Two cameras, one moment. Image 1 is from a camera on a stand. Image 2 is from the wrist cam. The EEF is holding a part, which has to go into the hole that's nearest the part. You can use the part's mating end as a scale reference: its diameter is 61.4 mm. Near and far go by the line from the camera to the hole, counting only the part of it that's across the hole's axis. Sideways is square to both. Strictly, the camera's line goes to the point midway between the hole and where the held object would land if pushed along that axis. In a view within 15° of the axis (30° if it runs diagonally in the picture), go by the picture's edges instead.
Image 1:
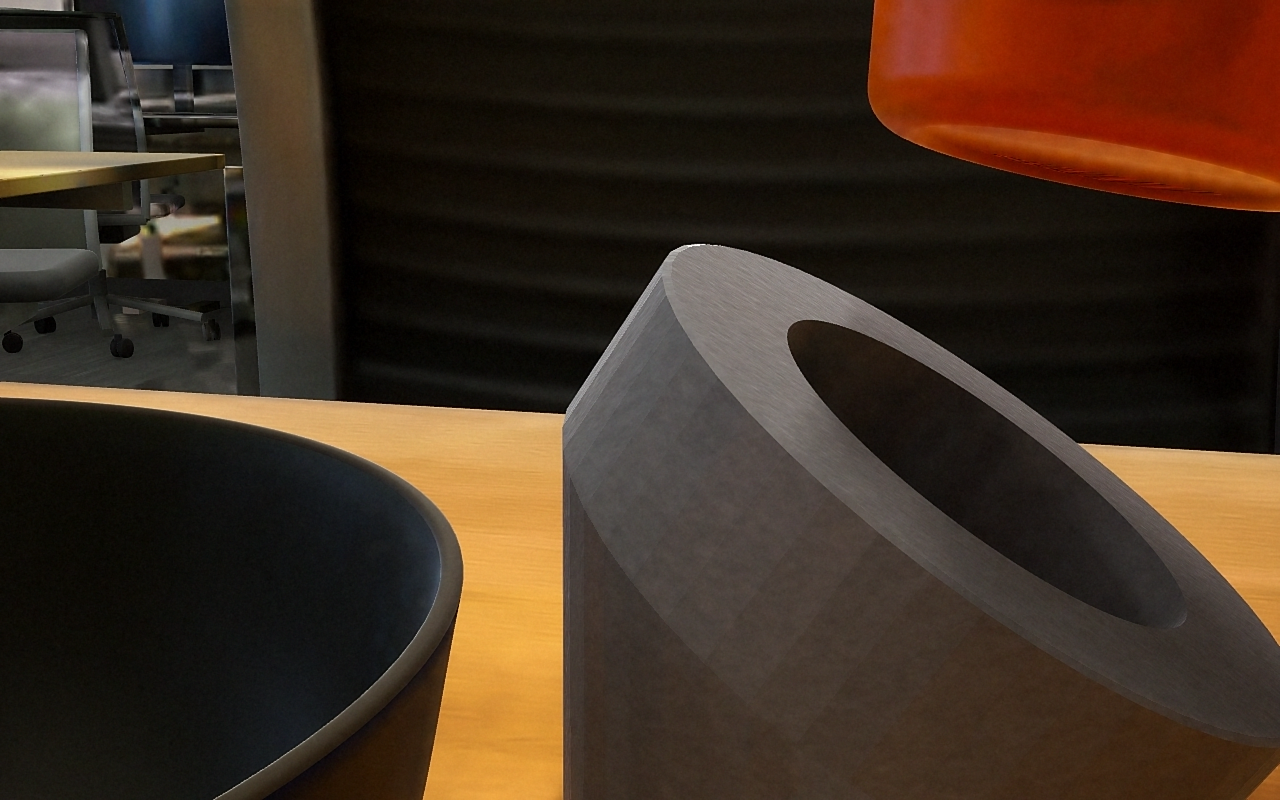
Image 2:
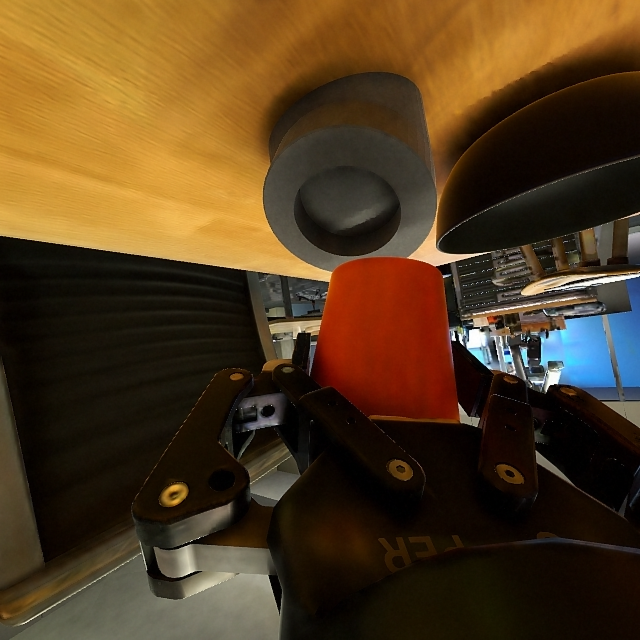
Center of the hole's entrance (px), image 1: (985, 463)
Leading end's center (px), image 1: (1102, 169)
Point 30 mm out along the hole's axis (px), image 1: (1123, 287)
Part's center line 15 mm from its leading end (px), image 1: (1132, 40)
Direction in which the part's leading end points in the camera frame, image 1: [-0.20, 0.98, 0.09]
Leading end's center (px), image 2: (385, 272)
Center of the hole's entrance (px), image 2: (345, 217)
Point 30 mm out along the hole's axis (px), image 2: (340, 252)
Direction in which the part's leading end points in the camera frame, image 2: [0.08, -0.99, 0.11]
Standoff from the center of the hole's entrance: 41.8 mm
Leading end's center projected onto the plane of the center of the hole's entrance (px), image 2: (388, 220)
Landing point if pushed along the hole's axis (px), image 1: (892, 448)

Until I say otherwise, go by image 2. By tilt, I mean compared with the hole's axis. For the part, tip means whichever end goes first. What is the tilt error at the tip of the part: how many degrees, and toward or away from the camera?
26° toward the camera

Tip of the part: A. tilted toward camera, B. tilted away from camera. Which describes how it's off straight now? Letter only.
A

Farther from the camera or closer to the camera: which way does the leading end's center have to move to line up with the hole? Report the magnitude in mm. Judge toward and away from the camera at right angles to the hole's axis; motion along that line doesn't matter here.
Farther, 0.5 mm

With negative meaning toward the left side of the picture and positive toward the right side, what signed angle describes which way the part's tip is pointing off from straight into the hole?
-3°

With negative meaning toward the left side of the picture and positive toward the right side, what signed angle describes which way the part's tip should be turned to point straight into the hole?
+3°

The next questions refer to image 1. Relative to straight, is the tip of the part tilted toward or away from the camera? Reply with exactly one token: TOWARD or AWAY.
TOWARD

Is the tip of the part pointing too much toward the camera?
Yes
